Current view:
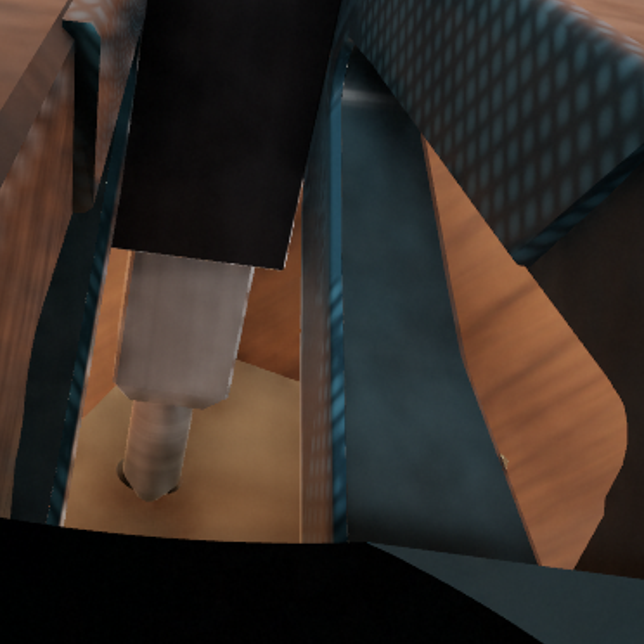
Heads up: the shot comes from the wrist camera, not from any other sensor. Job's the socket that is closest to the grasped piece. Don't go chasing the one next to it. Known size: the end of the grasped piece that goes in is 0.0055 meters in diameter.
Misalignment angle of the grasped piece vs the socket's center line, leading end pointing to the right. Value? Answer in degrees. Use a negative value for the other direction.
1
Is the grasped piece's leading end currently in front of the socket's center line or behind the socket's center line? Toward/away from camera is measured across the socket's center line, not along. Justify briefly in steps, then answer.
Leading end at x=147, y=494, socket at x=149, y=474
Gap along the axis ≈ 2.1 mm
Pushed straight in, it lands at x=144, y=512
Its miss has a component of 38.9 px toward the viewer
Scale that way ≈ 6.09 px/mm
Offset = 38.9 / 6.09 = 6.4 mm
=> in front
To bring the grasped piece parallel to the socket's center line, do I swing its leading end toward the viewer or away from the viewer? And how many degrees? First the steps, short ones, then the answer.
If it were straight, the grasped piece would be seen about 55° from end-on
It's seen about 45° from end-on
Its rear end leans 55 - 45 = 10° toward the viewer, so its leading end points away from the viewer
=> toward, 10°
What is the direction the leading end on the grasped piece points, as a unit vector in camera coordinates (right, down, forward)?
[-0.11, 0.88, 0.47]
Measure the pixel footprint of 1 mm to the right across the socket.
10.0
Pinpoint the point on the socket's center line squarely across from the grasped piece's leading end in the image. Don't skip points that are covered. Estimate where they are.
x=153, y=456
